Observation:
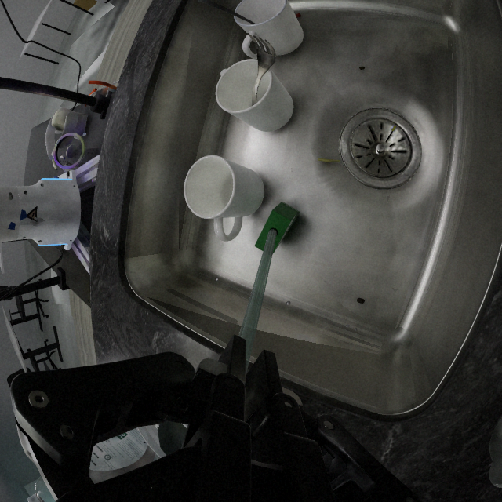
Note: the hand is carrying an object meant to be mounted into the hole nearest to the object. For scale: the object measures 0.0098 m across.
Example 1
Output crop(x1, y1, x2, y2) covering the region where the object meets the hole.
crop(220, 190, 320, 290)
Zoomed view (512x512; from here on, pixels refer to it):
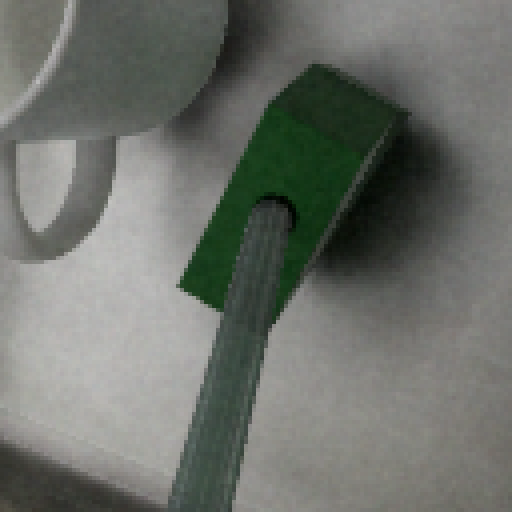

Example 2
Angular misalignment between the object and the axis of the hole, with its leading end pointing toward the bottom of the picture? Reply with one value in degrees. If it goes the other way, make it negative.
-2

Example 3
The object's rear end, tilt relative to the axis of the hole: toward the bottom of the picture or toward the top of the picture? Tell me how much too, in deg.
down, 2°

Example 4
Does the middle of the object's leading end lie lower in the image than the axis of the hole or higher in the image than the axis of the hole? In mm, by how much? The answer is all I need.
lower, 0.1 mm

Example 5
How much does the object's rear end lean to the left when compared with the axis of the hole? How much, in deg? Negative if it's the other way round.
-11

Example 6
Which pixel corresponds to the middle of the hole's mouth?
(275, 216)

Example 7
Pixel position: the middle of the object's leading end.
(270, 220)

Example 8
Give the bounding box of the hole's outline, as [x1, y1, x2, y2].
[252, 193, 297, 238]

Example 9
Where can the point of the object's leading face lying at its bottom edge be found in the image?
(269, 239)

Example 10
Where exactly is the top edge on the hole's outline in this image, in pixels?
(275, 193)

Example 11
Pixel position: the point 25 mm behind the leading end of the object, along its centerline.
(259, 263)

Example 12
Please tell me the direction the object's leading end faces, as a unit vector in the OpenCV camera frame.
[0.17, -0.44, 0.88]

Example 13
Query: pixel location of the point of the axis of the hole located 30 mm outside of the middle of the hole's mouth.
(237, 261)

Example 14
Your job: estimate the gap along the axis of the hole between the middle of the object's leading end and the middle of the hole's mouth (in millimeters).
2.7 mm

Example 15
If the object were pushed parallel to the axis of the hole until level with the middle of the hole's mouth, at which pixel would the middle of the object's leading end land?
(273, 216)

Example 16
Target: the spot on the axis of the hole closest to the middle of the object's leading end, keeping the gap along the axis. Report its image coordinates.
(271, 220)

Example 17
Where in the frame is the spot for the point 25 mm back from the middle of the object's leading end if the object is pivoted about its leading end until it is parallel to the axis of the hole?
(238, 258)

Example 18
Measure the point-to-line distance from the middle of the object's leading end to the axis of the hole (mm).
0.4 mm
